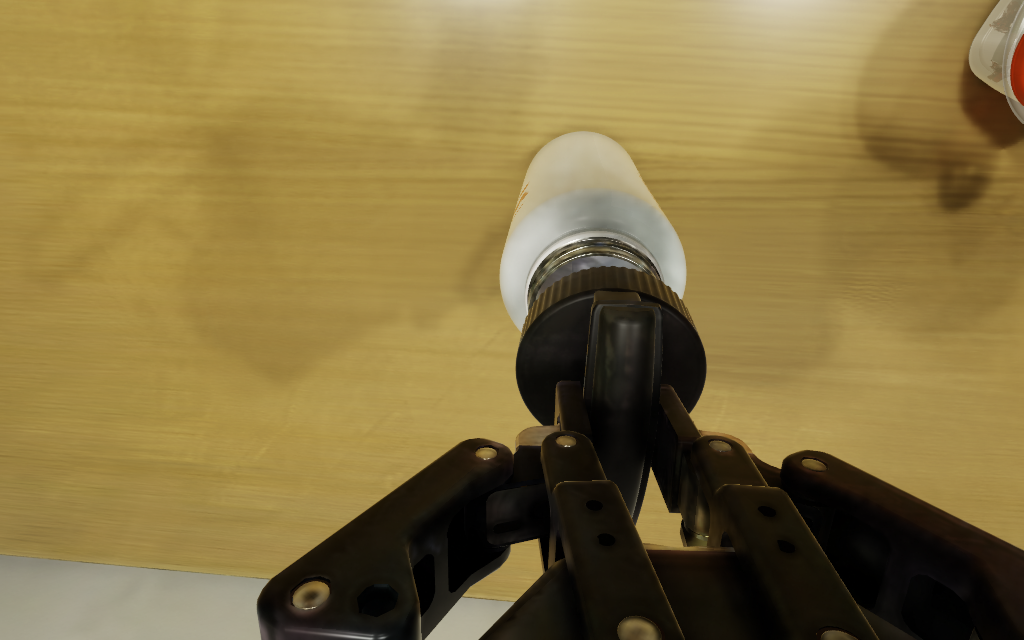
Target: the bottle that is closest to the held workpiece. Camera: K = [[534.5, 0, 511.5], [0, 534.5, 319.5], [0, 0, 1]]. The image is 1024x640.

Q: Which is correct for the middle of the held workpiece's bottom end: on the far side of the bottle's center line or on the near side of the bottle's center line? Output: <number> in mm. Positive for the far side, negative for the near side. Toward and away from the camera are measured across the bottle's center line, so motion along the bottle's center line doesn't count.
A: 3.1
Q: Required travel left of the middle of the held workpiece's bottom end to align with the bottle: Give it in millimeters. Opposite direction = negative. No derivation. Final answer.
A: 2.4
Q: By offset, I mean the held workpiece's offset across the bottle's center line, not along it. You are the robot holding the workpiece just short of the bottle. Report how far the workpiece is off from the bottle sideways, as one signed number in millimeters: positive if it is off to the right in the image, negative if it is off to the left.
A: +2.4 mm
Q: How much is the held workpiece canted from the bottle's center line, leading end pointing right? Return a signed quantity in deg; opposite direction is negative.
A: 1
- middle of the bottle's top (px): (596, 316)
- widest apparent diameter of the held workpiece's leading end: 174 px
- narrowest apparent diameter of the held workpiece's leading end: 149 px
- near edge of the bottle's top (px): (588, 251)
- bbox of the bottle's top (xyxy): [528, 252, 665, 374]
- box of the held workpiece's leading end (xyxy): [521, 265, 694, 414]
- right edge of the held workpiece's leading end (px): (695, 335)
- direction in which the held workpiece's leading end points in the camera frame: [0.11, -0.45, 0.89]
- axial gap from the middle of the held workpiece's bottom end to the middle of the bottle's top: 20.5 mm
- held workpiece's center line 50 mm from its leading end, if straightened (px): (616, 423)
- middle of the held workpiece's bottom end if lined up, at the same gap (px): (599, 339)
